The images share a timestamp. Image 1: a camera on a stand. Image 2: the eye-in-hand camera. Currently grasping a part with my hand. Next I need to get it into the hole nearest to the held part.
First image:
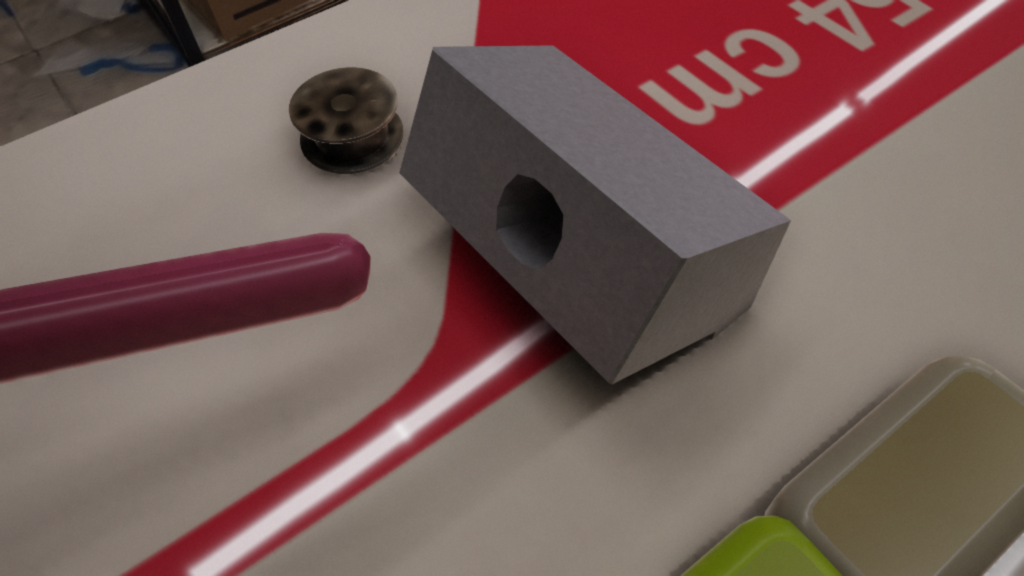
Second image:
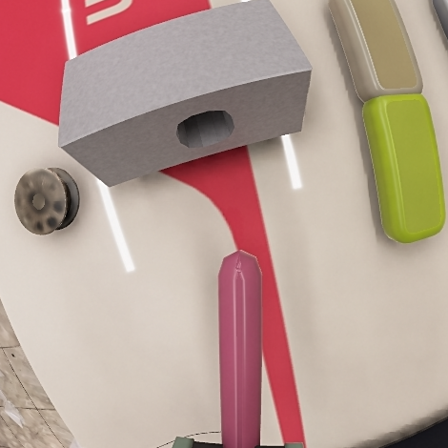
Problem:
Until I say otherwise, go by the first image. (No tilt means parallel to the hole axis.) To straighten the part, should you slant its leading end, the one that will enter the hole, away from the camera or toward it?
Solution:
away
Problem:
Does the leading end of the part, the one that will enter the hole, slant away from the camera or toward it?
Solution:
toward
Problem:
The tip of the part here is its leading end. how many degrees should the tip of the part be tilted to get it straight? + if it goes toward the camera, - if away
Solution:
-19°
